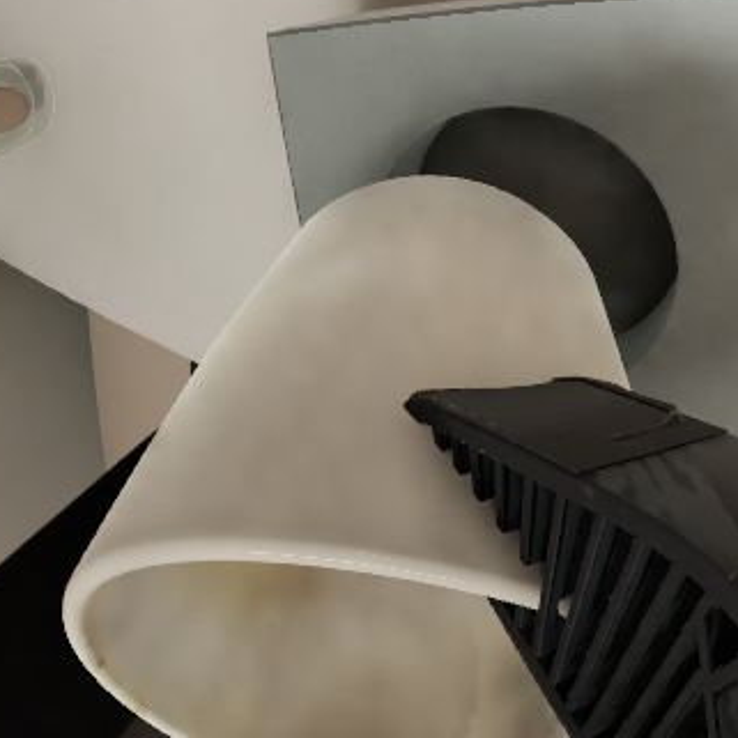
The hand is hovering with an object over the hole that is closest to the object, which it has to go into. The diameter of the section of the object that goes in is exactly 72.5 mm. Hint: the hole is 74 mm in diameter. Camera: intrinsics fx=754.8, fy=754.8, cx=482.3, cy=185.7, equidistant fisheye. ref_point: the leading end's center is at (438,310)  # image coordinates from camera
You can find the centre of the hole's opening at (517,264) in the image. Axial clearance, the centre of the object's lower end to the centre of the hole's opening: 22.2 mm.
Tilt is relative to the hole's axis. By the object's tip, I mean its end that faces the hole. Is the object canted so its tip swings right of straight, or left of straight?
Left
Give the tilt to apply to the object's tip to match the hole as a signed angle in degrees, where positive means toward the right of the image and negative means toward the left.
+15.1°
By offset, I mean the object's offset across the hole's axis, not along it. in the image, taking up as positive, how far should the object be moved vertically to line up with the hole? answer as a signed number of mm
+2.8 mm
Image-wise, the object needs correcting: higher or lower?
Higher
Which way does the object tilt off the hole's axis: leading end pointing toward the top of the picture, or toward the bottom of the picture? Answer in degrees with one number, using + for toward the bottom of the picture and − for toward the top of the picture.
-8.6
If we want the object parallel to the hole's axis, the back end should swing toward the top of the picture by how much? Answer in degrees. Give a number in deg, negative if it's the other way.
8.6
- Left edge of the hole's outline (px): (372,244)
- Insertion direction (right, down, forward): [0.31, -0.30, 0.90]
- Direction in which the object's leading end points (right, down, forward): [0.05, -0.46, 0.89]
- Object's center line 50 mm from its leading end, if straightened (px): (323,447)
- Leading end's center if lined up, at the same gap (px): (487,306)
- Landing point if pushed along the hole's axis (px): (472,268)
